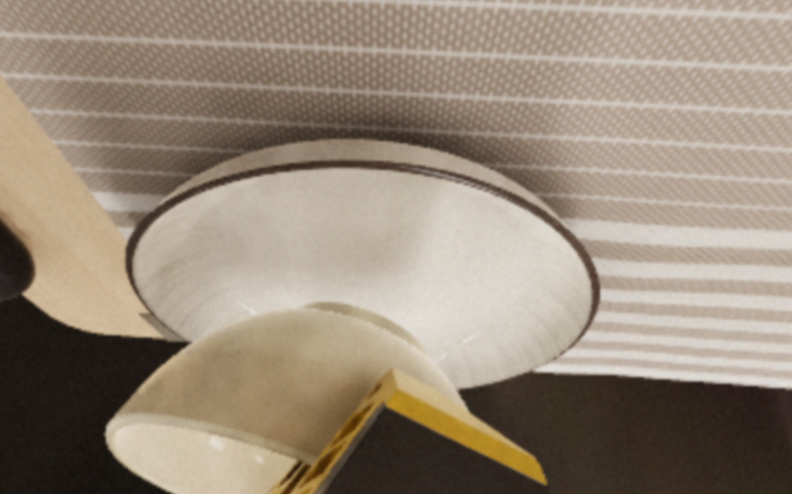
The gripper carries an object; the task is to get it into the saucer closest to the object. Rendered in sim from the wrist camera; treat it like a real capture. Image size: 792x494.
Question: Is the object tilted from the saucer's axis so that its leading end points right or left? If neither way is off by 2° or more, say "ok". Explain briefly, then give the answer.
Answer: Leading end at [358, 346]
30 mm back along its center line: [332, 415]
If it were straight, that would be at [350, 423]
The difference has a component of 19.1 px left
At about 2.81 px/mm, that's 19.1 / 2.81 = 6.8 mm
Its rear end leans asin(6.8 / 30) = 13° that way, so its leading end points right
=> Right
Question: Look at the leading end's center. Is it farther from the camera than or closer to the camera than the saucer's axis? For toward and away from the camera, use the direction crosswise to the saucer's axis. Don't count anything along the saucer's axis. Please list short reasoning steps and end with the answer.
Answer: Leading end at [358, 346], saucer at [359, 320]
Gap along the axis ≈ 15.7 mm
Pushed straight in, it lands at [361, 311]
Its miss has a component of 9.6 px closer to the camera
Scale that way ≈ 1.12 px/mm
Offset = 9.6 / 1.12 = 8.6 mm
=> Closer
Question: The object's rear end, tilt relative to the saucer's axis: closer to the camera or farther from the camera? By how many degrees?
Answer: Closer, 7°
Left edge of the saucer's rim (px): [148, 299]
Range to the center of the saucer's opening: 20.1 cm
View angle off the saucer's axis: 63°
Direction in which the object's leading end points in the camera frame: [0.30, -0.79, 0.53]
